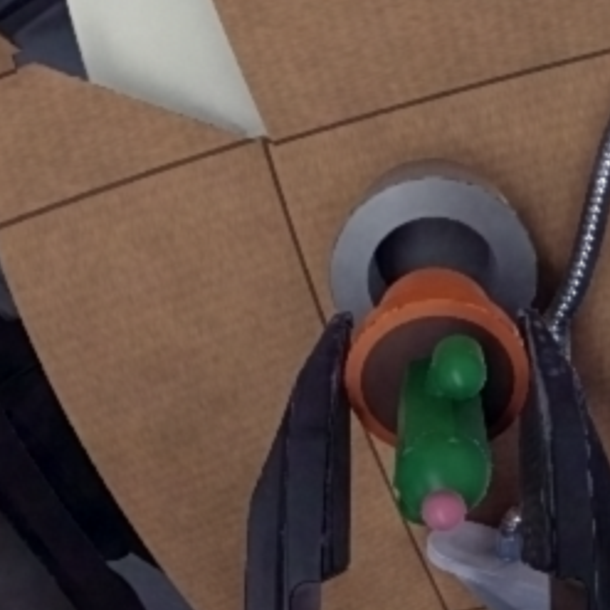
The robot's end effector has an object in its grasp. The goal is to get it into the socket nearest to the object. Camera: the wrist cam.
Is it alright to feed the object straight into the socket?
No. Move the object 1.6 mm nearer to the camera. Then guide it straight in.
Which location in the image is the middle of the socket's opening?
(433, 281)
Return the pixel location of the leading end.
(435, 321)
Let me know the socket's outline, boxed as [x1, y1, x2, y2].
[367, 216, 499, 340]
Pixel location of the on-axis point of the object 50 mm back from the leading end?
(441, 453)
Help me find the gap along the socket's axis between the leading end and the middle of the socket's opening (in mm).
23.8 mm
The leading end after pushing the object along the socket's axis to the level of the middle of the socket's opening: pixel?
(433, 286)
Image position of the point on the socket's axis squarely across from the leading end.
(434, 315)
